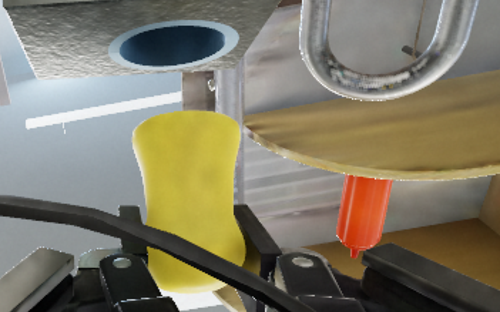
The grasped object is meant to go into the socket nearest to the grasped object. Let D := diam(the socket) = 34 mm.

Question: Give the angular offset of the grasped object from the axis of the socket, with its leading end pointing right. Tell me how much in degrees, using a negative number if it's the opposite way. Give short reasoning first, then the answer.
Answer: Leading end at (183, 127)
50 mm back along its center line: (191, 287)
If it were straight, that would be at (192, 286)
The difference has a component of 0.8 px left
At about 3.39 px/mm, that's 0.8 / 3.39 = 0.2 mm
Its rear end leans asin(0.2 / 50) = 0° that way
Final answer: 0
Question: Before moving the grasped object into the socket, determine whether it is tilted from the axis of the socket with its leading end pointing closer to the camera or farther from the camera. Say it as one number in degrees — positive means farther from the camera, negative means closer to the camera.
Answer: 7
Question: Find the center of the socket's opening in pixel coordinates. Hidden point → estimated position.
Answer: (171, 47)
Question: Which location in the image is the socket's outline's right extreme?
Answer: (226, 41)
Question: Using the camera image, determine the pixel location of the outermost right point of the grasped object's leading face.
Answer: (238, 123)
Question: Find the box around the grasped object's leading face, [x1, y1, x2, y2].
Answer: [132, 108, 238, 143]
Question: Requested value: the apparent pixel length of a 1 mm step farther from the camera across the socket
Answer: 1.2
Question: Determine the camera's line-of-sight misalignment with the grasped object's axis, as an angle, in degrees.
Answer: 71 degrees
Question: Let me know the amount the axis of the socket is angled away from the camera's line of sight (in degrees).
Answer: 69 degrees
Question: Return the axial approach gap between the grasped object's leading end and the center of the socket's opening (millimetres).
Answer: 26.6 mm
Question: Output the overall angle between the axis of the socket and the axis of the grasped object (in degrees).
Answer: 7 degrees
